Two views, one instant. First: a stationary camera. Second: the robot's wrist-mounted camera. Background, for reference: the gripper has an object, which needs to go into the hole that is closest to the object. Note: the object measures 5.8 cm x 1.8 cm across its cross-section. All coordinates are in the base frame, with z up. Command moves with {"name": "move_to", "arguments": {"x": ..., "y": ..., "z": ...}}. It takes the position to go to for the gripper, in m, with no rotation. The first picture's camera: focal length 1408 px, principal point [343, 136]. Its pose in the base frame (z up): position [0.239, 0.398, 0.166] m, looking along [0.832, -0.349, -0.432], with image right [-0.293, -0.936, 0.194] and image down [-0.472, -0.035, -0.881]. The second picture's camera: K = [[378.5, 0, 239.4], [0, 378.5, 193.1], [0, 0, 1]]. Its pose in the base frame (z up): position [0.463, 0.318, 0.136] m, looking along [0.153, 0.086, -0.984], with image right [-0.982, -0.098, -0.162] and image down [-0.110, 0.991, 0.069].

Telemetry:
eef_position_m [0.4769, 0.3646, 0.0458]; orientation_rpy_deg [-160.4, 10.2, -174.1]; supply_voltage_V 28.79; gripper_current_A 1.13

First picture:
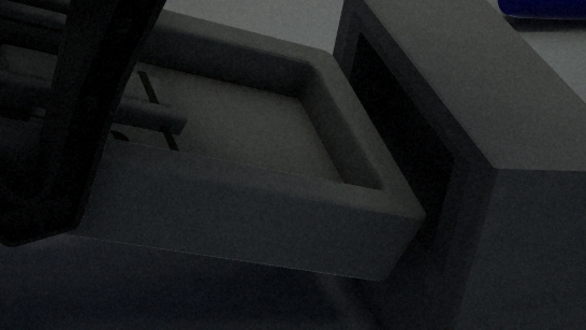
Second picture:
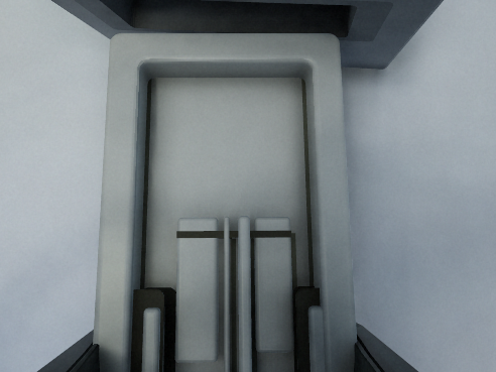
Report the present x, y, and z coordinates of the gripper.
[0.4769, 0.3646, 0.0458]
